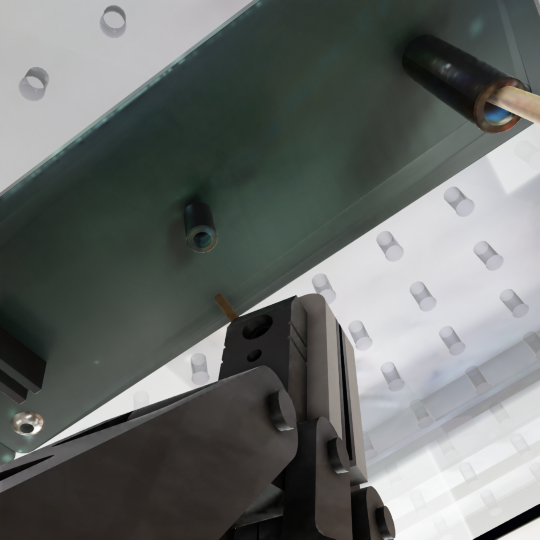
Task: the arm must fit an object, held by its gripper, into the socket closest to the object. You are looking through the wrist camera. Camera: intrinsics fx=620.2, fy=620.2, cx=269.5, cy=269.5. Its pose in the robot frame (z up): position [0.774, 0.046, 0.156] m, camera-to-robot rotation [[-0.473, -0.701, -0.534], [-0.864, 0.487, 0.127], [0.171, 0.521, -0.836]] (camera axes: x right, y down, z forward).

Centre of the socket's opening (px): (202, 239)
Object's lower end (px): (218, 297)
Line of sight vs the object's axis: 29 degrees
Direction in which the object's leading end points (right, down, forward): [-0.36, -0.35, 0.86]
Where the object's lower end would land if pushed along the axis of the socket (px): (217, 287)
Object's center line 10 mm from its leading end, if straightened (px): (223, 320)

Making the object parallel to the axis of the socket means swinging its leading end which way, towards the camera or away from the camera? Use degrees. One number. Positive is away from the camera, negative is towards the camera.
-8

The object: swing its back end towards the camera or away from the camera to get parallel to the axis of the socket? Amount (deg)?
8 degrees away

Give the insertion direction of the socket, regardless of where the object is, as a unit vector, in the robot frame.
[0.00, 0.00, -1.00]

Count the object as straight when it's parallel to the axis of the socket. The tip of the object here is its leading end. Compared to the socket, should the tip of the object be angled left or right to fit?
Right.

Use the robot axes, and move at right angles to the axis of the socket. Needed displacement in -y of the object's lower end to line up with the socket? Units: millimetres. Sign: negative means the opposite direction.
+4.4

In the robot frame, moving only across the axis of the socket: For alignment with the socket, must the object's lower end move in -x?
No

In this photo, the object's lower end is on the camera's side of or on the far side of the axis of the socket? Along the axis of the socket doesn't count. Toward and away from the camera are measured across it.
Far side

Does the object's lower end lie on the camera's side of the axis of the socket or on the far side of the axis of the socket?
Far side
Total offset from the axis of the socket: 15.1 mm
